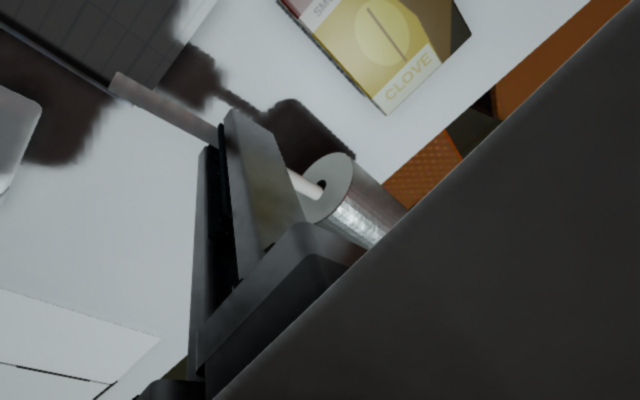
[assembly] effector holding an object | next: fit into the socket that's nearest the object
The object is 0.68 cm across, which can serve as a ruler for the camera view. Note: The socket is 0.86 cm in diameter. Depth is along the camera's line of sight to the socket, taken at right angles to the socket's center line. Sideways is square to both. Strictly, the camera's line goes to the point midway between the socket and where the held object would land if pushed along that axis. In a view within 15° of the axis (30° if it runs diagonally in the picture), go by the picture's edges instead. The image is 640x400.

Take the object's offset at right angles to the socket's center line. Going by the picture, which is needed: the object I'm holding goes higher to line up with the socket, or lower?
higher
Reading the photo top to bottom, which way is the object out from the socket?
Toward the bottom
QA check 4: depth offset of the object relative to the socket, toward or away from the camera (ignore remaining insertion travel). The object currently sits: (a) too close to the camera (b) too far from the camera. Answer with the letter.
a
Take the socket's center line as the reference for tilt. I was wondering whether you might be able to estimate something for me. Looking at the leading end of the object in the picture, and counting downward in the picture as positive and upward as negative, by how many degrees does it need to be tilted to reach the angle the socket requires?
+6°
